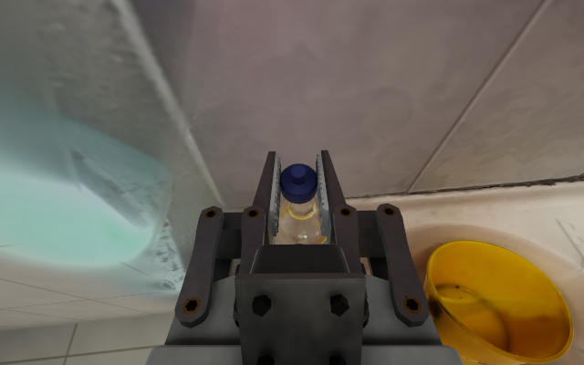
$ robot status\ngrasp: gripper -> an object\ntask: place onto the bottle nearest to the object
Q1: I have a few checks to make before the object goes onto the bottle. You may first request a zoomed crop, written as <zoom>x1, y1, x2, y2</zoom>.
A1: <zoom>260, 140, 360, 240</zoom>
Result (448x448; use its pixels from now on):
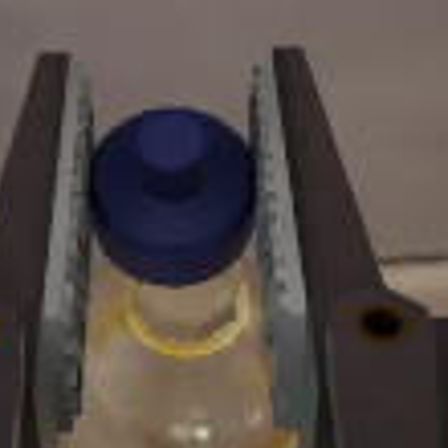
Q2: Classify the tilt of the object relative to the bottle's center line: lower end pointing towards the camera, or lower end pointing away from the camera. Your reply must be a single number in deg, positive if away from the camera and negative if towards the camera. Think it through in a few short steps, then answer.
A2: If it were straight, the object would be seen about 32° from end-on
It's seen about 26° from end-on
Its top leans 32 - 26 = 6° towards the camera, so its lower end points away from the camera
=> 6
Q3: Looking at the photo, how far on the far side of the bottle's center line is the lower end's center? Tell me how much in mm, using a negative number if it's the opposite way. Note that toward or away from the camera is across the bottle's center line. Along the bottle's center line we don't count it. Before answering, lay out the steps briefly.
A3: Lower end at [173, 211], bottle at [186, 275]
Gap along the axis ≈ 25.9 mm
Pushed straight on, it lands at [173, 290]
Its miss has a component of 16.0 px towards the camera
Scale that way ≈ 5.17 px/mm
Offset = 16.0 / 5.17 = 3.1 mm
=> -3.1
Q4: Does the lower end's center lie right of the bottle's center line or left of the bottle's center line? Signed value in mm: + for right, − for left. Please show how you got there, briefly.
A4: Lower end at [173, 211], bottle at [186, 275]
Gap along the axis ≈ 25.9 mm
Pushed straight on, it lands at [173, 290]
Its miss has a component of 13.2 px left
Scale that way ≈ 5.85 px/mm
Offset = 13.2 / 5.85 = 2.3 mm
=> -2.3
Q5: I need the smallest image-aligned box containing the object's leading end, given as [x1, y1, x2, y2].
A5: [90, 139, 255, 287]
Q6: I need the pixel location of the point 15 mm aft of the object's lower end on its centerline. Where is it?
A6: [171, 164]
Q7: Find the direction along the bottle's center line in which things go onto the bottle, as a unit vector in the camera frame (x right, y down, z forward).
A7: [0.02, 0.54, 0.84]
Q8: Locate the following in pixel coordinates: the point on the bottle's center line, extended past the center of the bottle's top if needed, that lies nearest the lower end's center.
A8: [188, 194]
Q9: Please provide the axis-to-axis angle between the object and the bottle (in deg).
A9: 6
